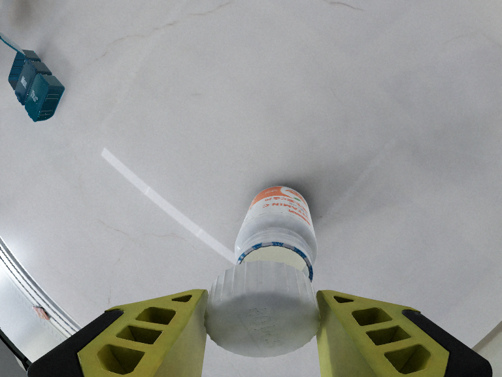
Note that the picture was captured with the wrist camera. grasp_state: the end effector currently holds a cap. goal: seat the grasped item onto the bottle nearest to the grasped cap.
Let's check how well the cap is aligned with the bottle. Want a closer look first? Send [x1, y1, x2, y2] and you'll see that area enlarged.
[160, 170, 350, 360]
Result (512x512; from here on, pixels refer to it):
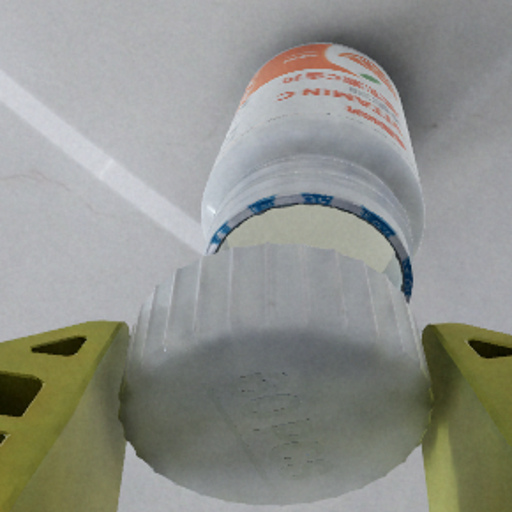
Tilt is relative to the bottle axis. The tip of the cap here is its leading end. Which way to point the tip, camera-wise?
Away from the camera.
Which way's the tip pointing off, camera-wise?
Toward the camera.
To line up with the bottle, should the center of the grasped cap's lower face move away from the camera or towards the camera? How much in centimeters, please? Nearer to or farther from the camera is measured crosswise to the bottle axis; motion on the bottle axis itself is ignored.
0.09 cm towards
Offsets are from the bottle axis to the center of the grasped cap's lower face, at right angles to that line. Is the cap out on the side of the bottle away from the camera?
Yes
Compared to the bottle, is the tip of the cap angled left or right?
Left.
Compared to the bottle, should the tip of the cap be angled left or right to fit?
Right.
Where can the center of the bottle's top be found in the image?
[306, 287]
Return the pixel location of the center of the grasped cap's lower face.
[274, 352]
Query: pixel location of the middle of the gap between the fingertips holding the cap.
[275, 345]
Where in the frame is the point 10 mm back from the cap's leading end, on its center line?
[276, 403]
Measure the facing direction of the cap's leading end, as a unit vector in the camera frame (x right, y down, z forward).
[0.02, -0.35, 0.94]
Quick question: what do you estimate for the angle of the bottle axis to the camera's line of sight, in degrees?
37
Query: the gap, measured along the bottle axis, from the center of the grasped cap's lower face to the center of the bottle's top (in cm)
1.60
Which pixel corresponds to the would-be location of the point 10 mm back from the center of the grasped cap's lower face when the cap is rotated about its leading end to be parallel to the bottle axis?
[267, 399]
